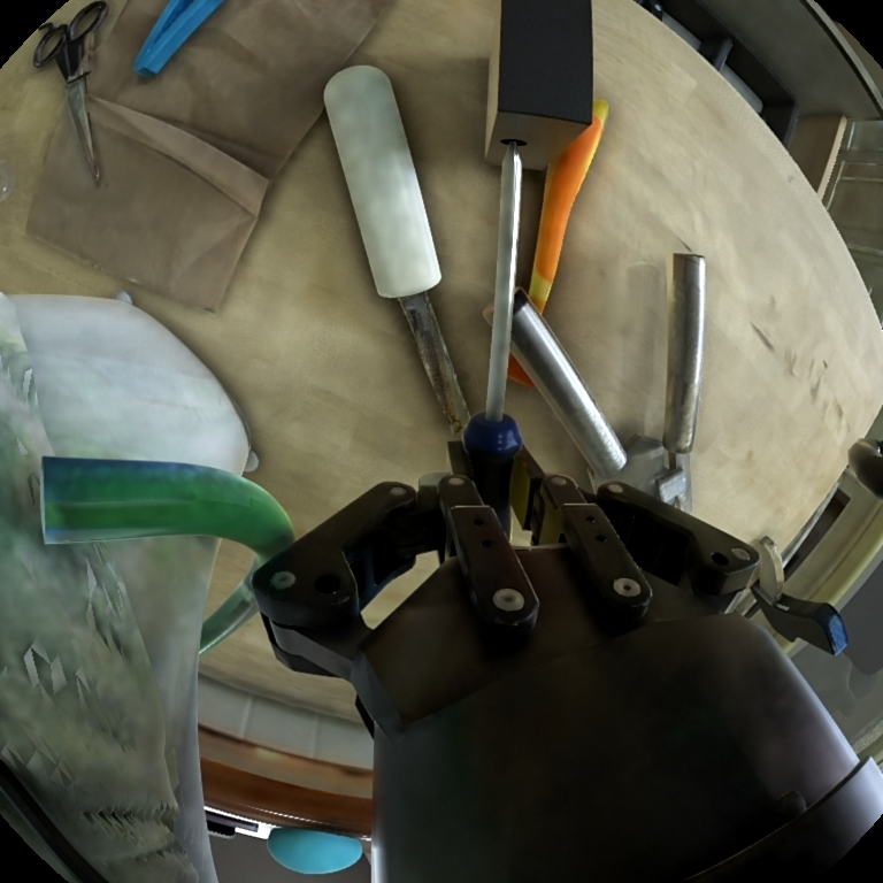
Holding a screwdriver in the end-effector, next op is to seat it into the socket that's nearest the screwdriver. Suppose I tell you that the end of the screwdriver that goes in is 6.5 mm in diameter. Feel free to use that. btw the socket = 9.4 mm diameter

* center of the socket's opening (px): (513, 142)
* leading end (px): (513, 141)
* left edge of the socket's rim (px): (500, 141)
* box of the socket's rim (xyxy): [500, 138, 527, 146]
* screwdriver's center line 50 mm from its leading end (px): (505, 284)
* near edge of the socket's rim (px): (513, 139)
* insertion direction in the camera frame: [0.05, -0.88, -0.47]
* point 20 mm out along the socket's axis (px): (510, 194)
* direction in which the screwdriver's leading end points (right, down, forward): [0.03, -0.88, -0.47]
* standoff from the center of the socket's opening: 2.5 mm
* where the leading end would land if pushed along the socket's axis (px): (513, 135)
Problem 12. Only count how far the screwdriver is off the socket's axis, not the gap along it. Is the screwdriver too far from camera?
No
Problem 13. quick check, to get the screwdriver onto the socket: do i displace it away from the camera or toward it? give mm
away from the camera, 9.5 mm
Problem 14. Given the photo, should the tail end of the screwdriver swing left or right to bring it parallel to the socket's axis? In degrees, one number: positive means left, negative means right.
1.0
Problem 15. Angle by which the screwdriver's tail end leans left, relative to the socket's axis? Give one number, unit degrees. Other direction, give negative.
-1.0
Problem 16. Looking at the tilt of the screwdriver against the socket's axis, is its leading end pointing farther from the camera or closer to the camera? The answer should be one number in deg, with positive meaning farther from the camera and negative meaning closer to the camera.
-0.7
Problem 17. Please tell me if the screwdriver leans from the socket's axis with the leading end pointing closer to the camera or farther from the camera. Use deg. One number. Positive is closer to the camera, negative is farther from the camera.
0.7
